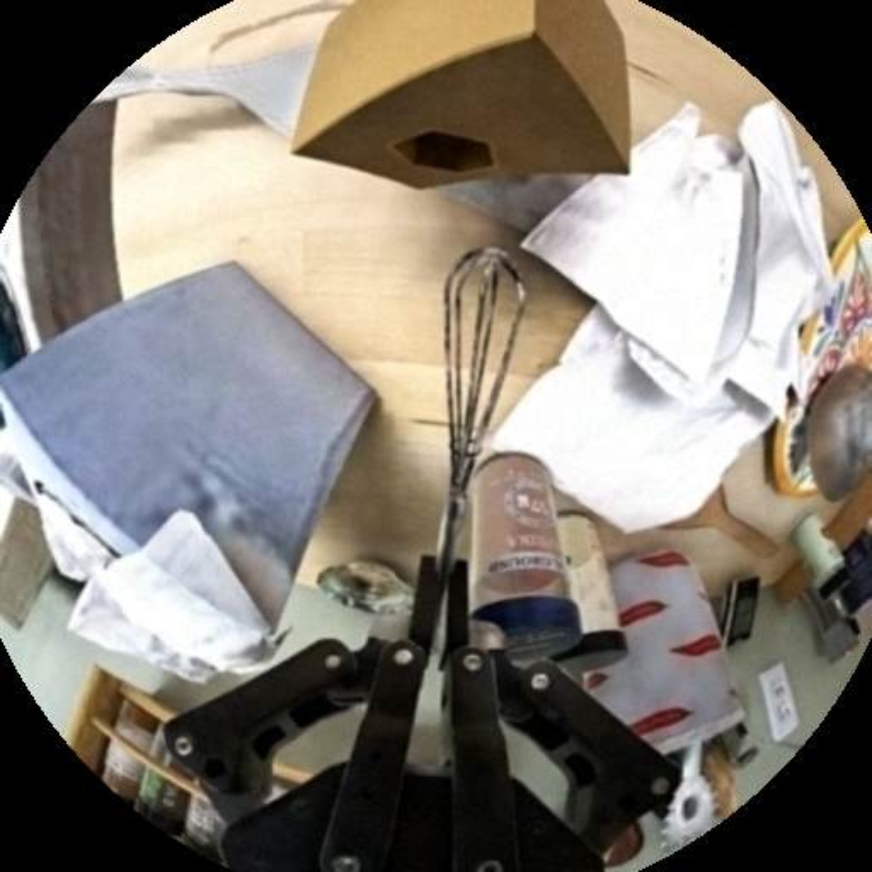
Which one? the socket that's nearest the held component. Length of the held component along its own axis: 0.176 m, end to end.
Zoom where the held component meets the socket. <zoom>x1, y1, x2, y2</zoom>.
<zoom>280, 100, 780, 600</zoom>
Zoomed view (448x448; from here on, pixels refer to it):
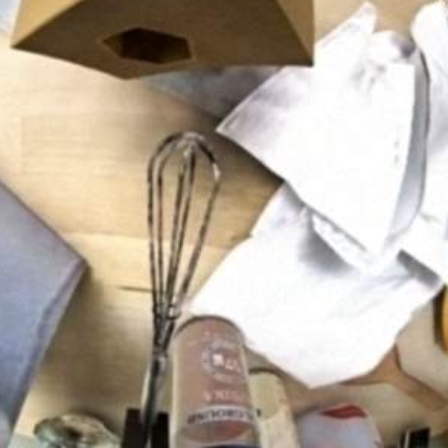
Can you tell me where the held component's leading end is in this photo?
[191, 132]
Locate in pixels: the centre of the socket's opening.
[149, 48]
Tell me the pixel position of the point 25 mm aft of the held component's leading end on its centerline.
[178, 231]
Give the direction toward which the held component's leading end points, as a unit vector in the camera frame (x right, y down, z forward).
[0.10, -0.87, -0.49]
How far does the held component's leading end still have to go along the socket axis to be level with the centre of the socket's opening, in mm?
21.2 mm
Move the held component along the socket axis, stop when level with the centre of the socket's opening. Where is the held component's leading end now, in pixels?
[200, 54]
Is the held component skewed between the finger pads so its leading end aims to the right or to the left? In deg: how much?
0.3° right
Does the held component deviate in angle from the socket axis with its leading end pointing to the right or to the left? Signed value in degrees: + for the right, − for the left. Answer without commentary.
-0.6
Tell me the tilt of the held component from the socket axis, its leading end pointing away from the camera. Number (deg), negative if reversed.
-6.1
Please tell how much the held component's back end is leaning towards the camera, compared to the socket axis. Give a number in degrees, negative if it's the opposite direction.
-6.1
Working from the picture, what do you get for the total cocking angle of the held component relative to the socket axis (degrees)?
6.1
